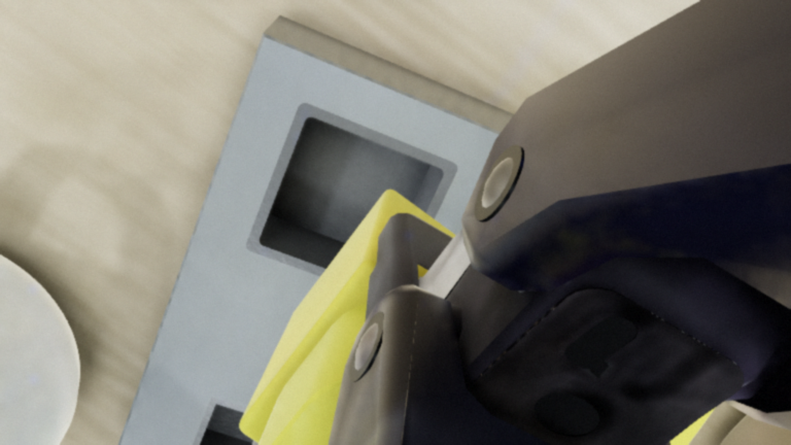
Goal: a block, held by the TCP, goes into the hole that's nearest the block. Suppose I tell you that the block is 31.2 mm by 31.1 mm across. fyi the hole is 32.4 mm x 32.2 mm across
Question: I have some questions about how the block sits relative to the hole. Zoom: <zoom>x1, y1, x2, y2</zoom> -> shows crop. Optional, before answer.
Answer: <zoom>230, 0, 670, 440</zoom>
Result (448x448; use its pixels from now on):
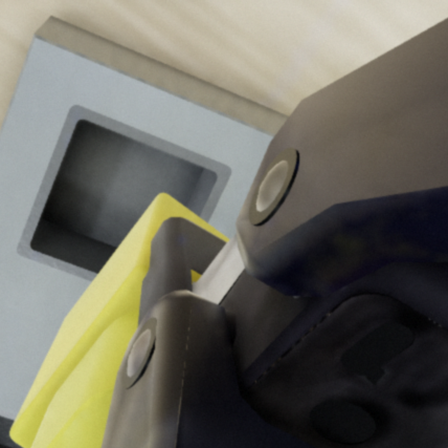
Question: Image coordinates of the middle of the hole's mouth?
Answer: [122, 211]
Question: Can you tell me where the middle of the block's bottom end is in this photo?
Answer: [181, 308]
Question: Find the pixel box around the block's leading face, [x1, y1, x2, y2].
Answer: [61, 189, 305, 417]
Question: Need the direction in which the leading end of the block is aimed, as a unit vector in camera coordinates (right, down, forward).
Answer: [0.06, -0.28, 0.96]
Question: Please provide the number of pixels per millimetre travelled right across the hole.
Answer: 4.6
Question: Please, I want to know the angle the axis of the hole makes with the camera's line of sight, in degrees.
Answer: 21°
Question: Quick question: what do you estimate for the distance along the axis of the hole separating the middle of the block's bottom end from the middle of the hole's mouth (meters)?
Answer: 0.0361 m
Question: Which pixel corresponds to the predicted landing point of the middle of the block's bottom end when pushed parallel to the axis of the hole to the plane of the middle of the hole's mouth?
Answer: [173, 230]
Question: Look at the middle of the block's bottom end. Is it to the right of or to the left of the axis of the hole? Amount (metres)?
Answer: right, 0.0113 m
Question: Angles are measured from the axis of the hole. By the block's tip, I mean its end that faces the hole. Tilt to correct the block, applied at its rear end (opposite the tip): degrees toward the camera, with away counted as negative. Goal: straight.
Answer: -6°
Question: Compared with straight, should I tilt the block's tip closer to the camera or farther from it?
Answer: Closer to the camera.
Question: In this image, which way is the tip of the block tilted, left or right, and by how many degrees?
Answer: Right, 5 degrees
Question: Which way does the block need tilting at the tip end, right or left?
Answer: Left
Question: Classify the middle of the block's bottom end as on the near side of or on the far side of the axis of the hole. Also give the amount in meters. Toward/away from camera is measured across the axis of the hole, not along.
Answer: far side, 0.0048 m
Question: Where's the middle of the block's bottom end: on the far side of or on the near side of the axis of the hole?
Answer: far side
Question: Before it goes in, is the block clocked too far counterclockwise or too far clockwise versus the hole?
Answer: clockwise
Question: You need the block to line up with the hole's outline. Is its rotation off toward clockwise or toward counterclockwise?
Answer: It's off toward clockwise.
